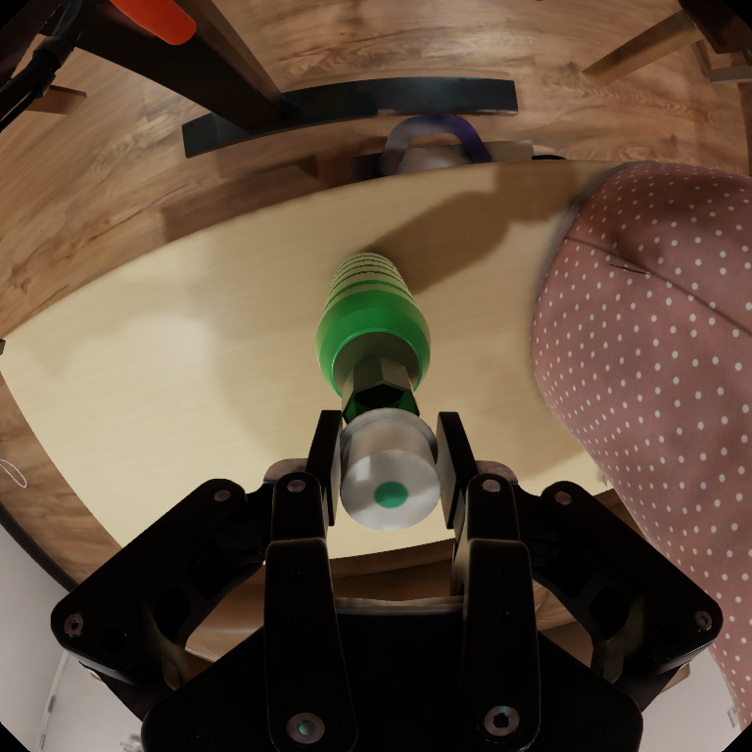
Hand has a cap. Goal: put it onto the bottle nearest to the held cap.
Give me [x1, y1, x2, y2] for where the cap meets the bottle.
[290, 330, 480, 520]
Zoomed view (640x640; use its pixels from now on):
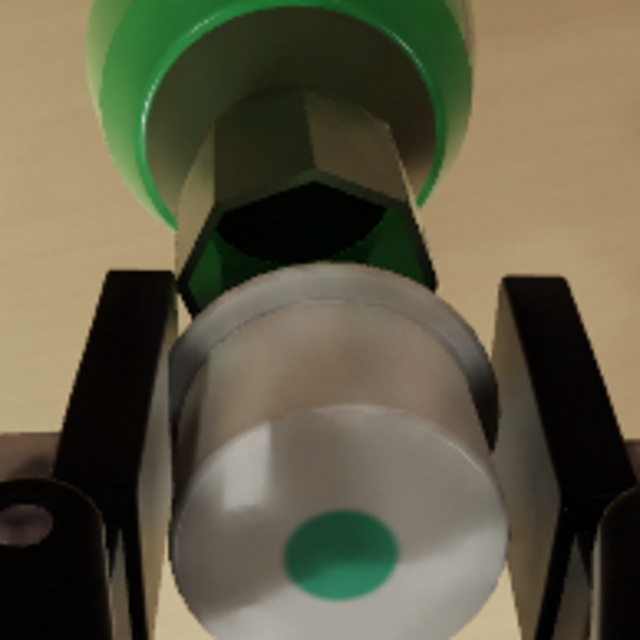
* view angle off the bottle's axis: 34 degrees
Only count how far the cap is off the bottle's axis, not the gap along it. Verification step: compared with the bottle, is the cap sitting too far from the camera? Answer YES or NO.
YES
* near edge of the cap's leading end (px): (306, 260)
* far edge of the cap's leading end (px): (342, 556)
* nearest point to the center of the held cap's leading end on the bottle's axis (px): (317, 368)
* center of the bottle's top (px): (307, 286)
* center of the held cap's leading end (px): (326, 419)
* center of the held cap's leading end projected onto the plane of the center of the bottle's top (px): (315, 336)
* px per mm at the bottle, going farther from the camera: 7.5
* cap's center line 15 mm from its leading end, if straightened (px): (338, 522)
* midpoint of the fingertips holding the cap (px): (333, 349)
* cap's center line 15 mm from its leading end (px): (336, 502)
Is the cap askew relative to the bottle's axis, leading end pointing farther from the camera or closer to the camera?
farther
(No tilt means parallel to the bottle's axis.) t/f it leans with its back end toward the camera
true
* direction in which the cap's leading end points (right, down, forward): [-0.04, -0.31, 0.95]
